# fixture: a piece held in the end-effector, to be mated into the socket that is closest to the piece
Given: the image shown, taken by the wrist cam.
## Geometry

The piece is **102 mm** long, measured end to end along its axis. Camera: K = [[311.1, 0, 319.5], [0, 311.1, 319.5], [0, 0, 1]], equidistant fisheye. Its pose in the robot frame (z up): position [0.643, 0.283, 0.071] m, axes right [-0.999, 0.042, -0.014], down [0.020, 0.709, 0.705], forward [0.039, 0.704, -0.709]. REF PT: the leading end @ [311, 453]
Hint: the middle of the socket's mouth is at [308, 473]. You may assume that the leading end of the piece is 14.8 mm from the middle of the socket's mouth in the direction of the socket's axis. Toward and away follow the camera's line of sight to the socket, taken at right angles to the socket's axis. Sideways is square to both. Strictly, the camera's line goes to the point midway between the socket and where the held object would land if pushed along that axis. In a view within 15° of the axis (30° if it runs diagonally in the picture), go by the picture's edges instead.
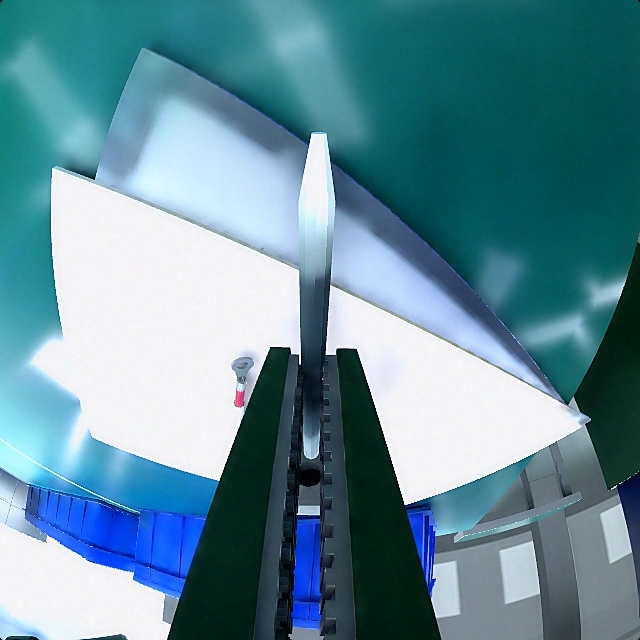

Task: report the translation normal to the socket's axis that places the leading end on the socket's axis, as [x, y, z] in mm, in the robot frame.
[2.7, 0.1, 3.6]
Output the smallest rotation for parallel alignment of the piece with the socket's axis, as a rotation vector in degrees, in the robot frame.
[-1, 0, 7]
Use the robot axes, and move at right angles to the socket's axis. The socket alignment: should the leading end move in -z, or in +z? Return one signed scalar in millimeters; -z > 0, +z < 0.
-4
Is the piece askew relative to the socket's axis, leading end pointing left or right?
left
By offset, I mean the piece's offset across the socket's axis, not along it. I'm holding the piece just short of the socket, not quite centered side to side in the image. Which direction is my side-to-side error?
Rightward.
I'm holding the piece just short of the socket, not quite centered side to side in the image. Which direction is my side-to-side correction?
Leftward.
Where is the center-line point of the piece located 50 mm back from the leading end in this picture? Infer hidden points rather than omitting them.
[312, 375]
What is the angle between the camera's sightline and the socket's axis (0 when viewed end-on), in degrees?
18°
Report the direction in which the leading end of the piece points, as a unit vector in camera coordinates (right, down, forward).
[-0.03, 0.72, 0.69]
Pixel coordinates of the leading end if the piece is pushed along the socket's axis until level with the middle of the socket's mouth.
[315, 465]
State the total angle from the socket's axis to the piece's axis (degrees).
7°
